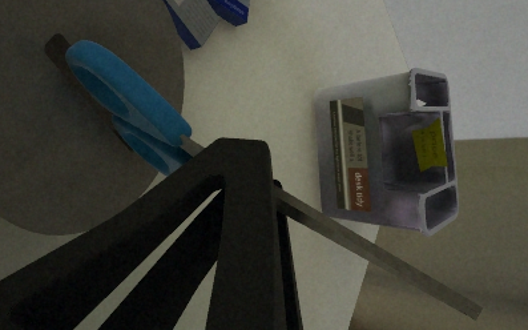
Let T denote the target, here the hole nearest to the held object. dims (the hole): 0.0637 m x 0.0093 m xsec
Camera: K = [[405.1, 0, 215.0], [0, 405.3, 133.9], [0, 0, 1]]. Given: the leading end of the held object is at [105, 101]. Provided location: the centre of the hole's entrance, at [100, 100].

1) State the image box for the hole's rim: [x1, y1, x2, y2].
[44, 35, 142, 149]
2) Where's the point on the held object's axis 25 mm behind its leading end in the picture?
[140, 121]
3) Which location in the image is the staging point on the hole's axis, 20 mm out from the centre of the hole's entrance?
[138, 108]
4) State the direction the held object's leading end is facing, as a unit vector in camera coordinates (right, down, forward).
[-0.67, -0.33, 0.67]
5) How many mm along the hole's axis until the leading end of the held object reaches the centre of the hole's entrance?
3.1 mm
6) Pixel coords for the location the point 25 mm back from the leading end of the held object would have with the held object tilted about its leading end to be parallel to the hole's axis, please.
[153, 111]
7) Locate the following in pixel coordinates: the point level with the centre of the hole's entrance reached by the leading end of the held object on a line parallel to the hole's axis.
[100, 100]
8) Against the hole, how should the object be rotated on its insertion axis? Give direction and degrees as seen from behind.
Anticlockwise 4°
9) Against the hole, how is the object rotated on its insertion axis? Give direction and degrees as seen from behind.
Clockwise 4°
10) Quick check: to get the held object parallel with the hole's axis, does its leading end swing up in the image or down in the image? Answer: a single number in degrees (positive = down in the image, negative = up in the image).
10
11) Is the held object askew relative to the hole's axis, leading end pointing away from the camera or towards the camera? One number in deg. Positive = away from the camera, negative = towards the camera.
12
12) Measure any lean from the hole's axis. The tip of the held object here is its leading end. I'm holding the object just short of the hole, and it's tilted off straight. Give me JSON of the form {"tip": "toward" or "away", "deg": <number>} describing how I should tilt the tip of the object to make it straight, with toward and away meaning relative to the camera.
{"tip": "toward", "deg": 12}
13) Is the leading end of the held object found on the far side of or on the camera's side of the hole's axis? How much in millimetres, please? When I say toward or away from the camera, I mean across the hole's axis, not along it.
0.4 mm to the camera's side
